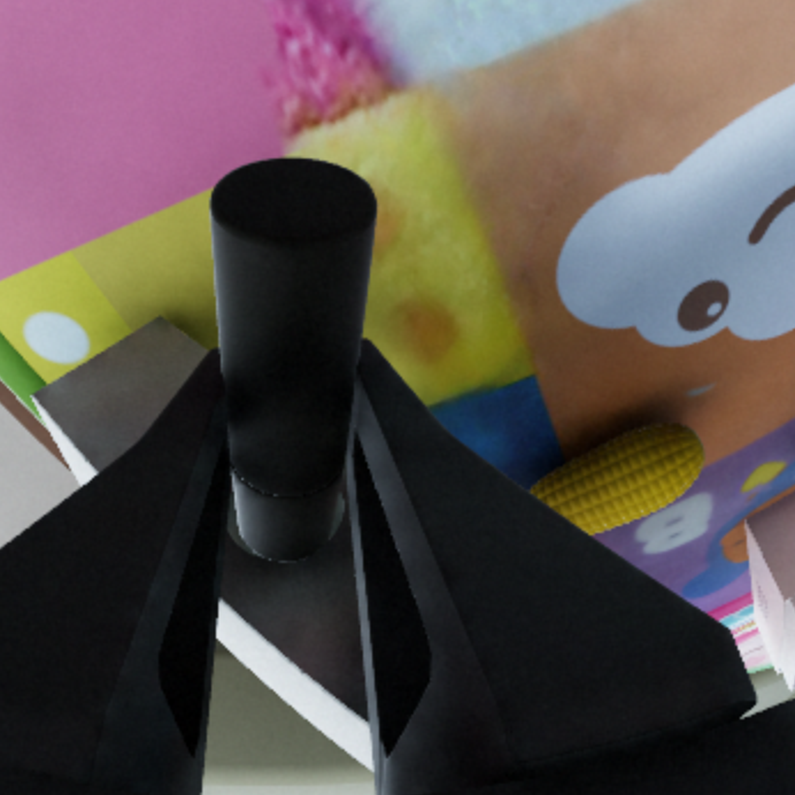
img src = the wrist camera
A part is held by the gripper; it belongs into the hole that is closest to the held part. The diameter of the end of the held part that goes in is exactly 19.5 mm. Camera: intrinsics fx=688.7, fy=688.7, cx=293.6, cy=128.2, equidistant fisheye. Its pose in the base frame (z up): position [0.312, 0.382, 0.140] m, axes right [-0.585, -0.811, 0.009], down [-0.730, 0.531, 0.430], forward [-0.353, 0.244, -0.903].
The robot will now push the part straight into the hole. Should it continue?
No. Swing the part's back end 8.7 degrees left and 2.4 degrees to the far side, pivoting on its leading end. Shift the part 0.0052 m to the far side. Then guide it straight in.
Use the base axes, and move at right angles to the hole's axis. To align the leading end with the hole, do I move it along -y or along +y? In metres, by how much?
+y, 0.0006 m
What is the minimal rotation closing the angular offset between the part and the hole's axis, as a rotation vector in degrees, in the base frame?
[0, 0, 9]
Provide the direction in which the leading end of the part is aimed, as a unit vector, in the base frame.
[-0.80, 0.60, -0.01]
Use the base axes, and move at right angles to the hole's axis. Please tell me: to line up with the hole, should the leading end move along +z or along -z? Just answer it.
-z
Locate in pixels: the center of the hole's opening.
(283, 509)
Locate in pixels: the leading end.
(285, 524)
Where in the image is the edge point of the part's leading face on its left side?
(239, 532)
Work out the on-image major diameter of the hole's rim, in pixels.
120 px
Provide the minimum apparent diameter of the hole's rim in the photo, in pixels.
95 px
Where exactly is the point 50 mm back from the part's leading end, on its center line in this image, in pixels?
(290, 341)
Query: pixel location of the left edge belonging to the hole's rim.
(225, 523)
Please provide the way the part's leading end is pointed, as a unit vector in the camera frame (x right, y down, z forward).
[-0.02, 0.90, 0.43]
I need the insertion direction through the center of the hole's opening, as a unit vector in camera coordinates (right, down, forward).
[0.14, 0.89, 0.43]
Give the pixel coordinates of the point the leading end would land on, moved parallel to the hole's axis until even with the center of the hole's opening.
(287, 530)
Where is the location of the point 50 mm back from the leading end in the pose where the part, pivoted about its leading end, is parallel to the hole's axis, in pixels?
(234, 342)
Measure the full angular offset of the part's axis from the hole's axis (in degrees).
9.1 degrees
